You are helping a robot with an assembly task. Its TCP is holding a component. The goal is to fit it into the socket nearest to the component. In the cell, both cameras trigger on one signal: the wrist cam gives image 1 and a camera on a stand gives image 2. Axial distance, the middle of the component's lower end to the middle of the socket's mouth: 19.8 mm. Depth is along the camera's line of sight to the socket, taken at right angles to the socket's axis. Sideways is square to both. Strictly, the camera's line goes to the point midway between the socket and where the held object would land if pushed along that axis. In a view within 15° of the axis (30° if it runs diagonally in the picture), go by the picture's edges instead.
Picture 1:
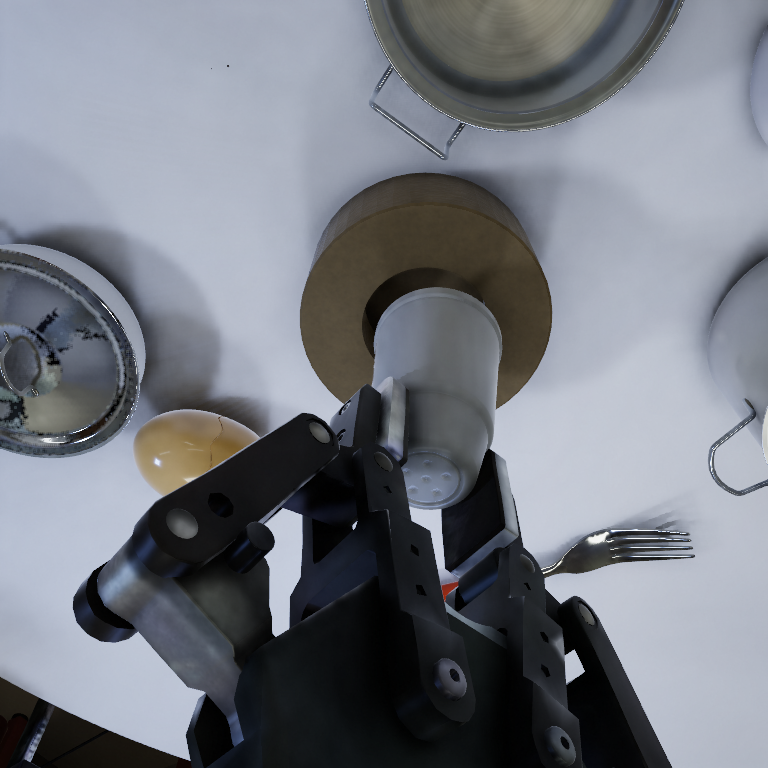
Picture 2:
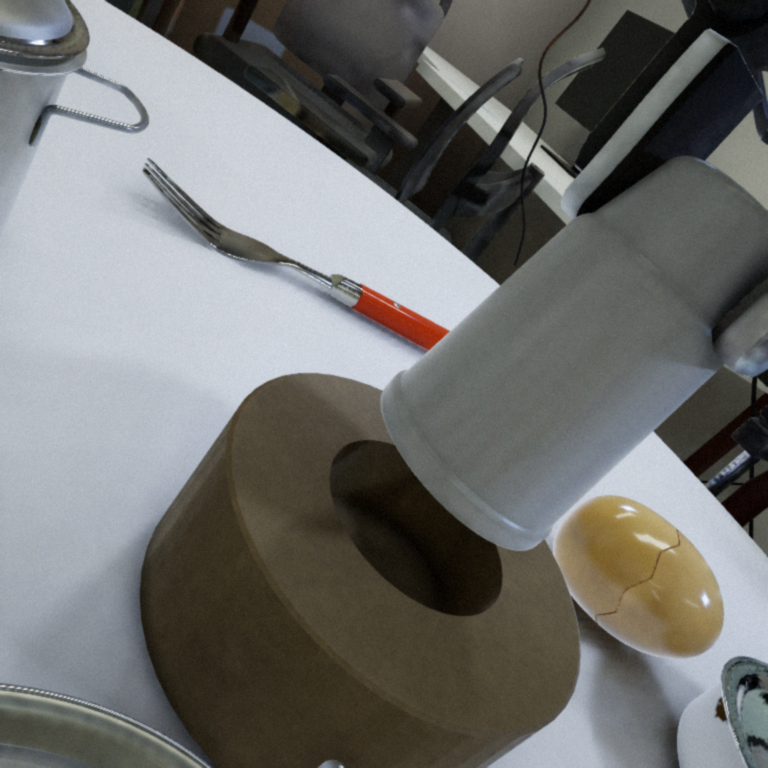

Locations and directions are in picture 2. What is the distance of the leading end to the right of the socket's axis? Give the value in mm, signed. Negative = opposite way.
-2.4

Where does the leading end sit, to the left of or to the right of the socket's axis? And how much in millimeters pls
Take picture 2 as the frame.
2.4 mm left

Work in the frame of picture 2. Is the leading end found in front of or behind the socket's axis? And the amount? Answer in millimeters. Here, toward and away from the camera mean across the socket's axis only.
5.1 mm in front

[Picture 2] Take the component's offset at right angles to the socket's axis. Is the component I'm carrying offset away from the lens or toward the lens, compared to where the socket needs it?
It's offset toward the lens.

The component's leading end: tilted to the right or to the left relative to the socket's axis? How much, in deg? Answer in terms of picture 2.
3 degrees left

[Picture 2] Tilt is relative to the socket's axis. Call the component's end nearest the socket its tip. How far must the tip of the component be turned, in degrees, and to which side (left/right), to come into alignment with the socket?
3 degrees, right

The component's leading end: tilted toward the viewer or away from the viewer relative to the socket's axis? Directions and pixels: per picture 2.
toward
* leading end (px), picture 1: [437, 341]
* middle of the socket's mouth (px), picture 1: [425, 327]
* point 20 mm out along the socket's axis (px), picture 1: [426, 352]
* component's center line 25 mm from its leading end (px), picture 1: [434, 382]
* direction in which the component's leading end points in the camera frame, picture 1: [0.11, -0.59, 0.80]
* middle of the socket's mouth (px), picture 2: [419, 520]
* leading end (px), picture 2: [458, 464]
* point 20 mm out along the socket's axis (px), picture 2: [474, 463]
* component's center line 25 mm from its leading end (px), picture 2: [545, 383]
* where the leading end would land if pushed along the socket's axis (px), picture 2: [403, 521]
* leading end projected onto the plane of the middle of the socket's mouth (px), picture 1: [435, 317]

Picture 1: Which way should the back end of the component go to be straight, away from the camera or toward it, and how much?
Toward the camera, 5 degrees.
